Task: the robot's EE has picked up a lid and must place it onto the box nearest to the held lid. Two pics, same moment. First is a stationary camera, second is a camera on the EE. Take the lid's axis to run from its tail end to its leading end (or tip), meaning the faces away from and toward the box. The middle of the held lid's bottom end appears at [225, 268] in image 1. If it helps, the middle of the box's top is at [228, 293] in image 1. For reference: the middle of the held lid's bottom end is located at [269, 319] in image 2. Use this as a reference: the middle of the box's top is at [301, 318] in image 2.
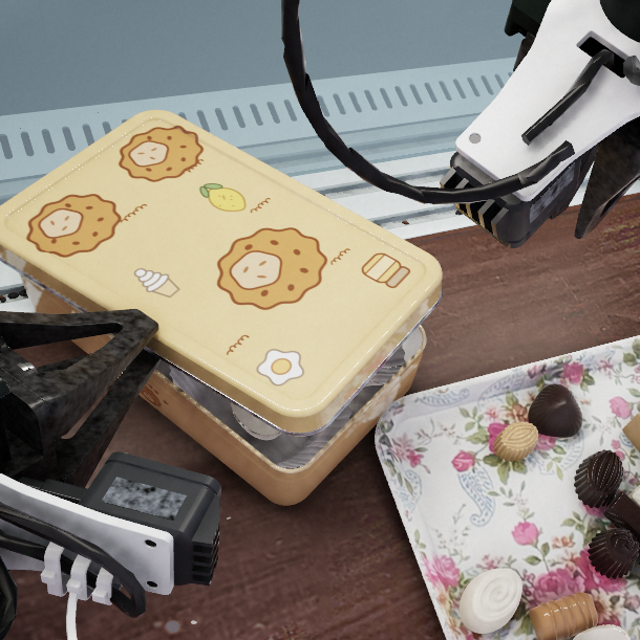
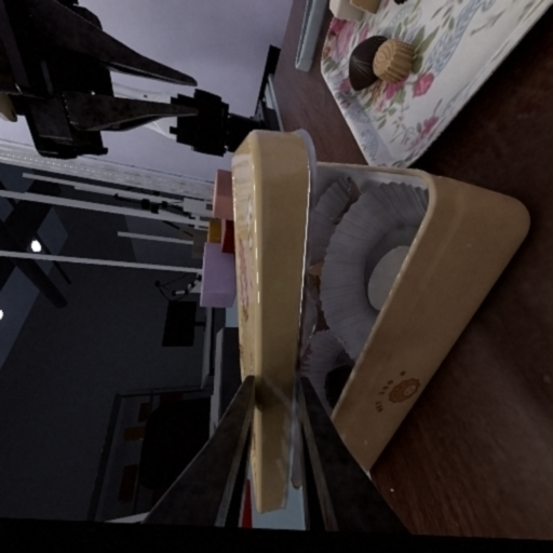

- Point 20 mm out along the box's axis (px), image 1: [227, 272]
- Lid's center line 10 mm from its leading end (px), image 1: [222, 255]
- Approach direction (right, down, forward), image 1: [-0.28, 0.43, 0.86]
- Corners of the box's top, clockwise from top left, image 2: [307, 160], [452, 170], [294, 500], [259, 359]
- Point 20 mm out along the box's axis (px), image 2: [272, 317]
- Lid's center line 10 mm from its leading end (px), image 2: [254, 321]
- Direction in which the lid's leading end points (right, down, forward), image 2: [0.98, -0.06, 0.21]
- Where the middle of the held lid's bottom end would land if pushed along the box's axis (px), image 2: [300, 320]
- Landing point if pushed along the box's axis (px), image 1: [226, 291]
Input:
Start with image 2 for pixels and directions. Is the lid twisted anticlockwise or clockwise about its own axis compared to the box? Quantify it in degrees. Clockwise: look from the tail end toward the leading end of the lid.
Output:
3° anticlockwise
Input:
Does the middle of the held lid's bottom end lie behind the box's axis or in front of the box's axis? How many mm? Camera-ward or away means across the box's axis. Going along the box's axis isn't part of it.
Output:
1 mm behind
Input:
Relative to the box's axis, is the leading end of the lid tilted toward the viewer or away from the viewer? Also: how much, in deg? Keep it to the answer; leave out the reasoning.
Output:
8° toward
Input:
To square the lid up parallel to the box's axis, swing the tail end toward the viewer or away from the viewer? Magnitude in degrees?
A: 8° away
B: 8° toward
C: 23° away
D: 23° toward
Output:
B
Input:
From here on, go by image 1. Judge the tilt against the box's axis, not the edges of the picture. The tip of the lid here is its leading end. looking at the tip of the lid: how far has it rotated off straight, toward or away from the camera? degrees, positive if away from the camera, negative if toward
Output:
-9°
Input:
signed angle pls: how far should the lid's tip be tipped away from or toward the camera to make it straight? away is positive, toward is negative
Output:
+9°
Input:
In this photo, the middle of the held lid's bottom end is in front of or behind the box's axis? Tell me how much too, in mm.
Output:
1 mm behind
